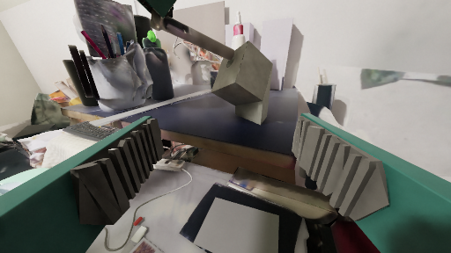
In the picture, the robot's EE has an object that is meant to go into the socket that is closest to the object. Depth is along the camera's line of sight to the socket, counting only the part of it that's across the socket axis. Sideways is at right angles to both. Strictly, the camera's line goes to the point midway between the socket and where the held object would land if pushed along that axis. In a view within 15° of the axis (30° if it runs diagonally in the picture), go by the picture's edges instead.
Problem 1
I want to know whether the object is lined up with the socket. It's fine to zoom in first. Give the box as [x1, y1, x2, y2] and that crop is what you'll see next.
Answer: [180, 10, 280, 110]
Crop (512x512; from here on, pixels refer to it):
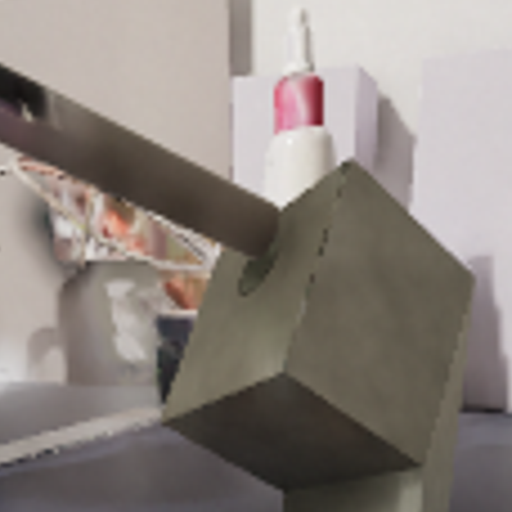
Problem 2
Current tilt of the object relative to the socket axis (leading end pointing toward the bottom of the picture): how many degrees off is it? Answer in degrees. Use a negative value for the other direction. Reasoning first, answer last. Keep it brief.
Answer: Leading end at (265, 232)
50 mm back along its center line: (102, 154)
If it were straight, that would be at (117, 113)
The difference has a component of 41.7 px toward the bottom of the picture
At about 4.27 px/mm, that's 41.7 / 4.27 = 9.8 mm
Its tail end leans asin(9.8 / 50) = 11° that way, so its leading end points toward the top of the picture
Answer: -11
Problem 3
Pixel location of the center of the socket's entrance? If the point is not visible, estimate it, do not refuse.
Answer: (258, 265)
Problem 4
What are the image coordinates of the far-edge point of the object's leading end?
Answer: (256, 226)
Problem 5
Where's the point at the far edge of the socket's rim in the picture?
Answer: (250, 259)
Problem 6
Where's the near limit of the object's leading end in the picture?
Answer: (274, 238)
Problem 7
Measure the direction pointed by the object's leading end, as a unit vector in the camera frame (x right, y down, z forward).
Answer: [0.86, 0.16, 0.48]
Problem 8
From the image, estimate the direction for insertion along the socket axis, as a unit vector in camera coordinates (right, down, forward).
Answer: [0.78, 0.34, 0.52]
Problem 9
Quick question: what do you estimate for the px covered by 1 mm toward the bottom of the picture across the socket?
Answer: 3.6
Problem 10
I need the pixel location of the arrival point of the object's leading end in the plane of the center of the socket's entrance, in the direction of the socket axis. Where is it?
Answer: (276, 241)
